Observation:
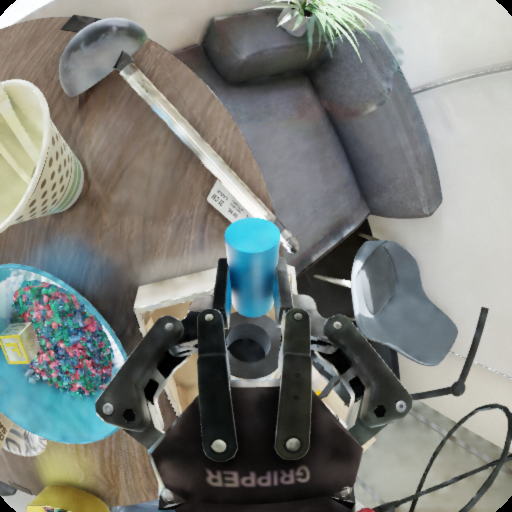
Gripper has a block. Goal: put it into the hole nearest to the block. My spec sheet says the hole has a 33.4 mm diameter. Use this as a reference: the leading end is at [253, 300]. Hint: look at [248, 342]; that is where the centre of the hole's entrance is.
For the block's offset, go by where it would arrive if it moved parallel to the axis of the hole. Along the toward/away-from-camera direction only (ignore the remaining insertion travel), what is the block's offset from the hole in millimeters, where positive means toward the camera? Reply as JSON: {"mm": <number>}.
{"mm": -18}
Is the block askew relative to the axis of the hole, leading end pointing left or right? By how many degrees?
Right, 6 deg
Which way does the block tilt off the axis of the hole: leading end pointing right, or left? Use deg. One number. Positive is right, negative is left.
6
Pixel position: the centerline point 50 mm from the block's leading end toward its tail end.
[252, 246]
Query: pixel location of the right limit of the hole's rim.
[270, 346]
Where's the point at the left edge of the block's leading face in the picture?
[232, 297]
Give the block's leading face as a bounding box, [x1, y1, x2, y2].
[232, 284, 273, 317]
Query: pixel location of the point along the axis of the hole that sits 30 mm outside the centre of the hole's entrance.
[253, 322]
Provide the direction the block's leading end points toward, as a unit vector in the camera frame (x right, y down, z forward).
[0.00, 0.72, 0.69]
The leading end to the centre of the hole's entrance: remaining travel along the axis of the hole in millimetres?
29 mm
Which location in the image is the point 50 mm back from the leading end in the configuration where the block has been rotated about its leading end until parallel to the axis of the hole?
[263, 246]
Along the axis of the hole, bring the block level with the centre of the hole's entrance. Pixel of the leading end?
[248, 321]
